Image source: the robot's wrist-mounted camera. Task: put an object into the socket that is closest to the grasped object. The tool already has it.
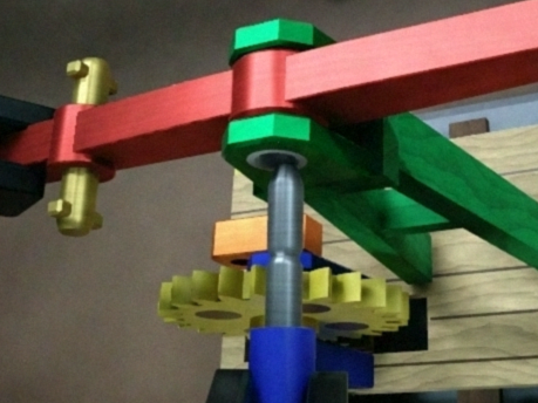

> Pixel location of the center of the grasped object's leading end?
(286, 167)
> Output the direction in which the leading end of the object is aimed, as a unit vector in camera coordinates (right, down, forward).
[0.00, -0.96, 0.29]
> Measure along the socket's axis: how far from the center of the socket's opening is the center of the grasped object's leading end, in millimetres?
1.2 mm
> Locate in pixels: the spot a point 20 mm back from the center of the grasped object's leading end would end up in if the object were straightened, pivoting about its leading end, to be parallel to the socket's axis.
(282, 266)
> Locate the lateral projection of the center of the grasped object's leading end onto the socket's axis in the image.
(276, 166)
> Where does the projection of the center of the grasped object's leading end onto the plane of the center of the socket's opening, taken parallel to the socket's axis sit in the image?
(286, 161)
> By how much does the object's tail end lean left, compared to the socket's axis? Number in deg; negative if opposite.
-1.2
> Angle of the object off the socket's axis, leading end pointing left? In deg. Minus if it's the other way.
1.2
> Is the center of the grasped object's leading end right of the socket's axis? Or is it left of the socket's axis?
Right
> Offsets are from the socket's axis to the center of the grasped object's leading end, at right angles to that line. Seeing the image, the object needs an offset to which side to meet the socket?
The left
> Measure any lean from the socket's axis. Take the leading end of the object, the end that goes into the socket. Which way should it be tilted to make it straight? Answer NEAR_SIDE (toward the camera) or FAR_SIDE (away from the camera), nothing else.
FAR_SIDE
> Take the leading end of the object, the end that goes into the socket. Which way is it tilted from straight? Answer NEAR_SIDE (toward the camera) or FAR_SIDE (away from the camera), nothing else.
NEAR_SIDE
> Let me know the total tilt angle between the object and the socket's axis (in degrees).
5.9
